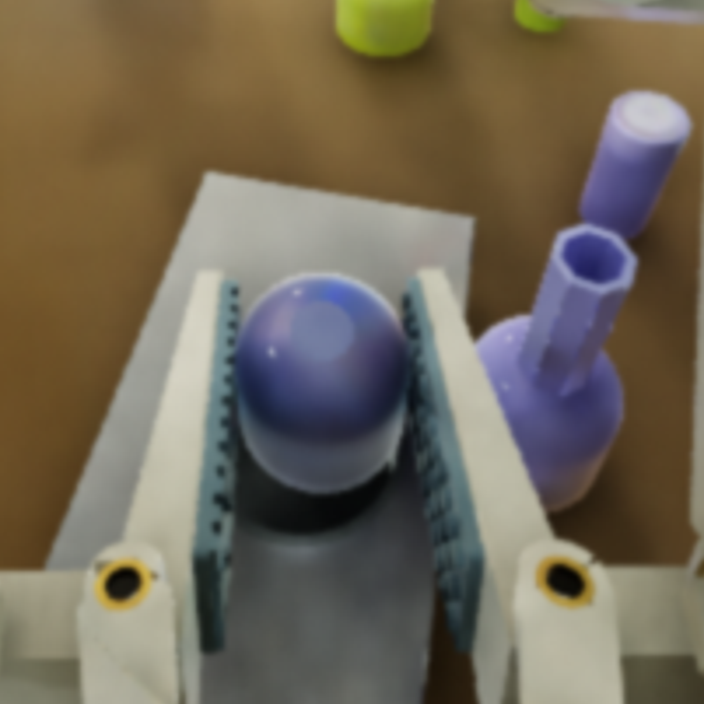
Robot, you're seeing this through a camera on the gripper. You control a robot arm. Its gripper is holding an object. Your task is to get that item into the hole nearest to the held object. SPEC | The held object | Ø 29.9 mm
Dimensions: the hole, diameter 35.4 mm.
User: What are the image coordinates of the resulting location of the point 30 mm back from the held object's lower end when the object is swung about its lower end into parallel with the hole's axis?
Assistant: [322, 325]
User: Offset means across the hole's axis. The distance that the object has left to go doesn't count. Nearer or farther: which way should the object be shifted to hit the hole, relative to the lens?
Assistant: Nearer
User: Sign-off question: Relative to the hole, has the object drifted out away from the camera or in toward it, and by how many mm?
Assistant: Out away from the camera, 4 mm
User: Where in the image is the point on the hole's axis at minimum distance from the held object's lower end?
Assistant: [299, 430]
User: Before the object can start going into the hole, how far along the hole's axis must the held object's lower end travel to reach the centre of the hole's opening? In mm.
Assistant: 1 mm
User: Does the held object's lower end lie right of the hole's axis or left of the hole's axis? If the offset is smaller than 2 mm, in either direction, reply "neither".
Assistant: right
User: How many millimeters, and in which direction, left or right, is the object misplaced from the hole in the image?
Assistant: 4 mm, right
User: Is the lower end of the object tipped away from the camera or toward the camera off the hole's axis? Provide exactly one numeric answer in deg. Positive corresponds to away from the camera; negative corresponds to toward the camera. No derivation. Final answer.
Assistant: 4
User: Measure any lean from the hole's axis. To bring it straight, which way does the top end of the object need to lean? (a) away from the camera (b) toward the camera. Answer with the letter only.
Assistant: a
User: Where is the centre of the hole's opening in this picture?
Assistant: [299, 432]
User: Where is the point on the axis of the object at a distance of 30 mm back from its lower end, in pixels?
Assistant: [321, 337]
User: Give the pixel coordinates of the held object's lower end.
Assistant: [321, 412]
